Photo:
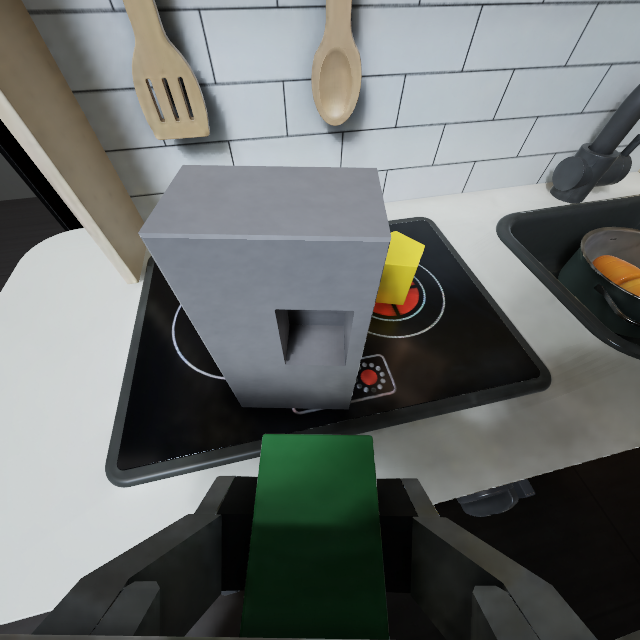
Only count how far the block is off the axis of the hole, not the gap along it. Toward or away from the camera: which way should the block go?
Away from the camera
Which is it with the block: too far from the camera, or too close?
Too close to the camera, 4.8 mm.
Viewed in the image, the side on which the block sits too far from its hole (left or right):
Right
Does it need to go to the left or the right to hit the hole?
left
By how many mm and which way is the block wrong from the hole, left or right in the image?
2.2 mm right
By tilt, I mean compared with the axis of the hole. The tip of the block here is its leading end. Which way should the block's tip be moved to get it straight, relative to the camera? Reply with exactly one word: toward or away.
away
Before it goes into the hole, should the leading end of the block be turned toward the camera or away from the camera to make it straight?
away
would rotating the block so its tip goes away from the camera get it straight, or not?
yes
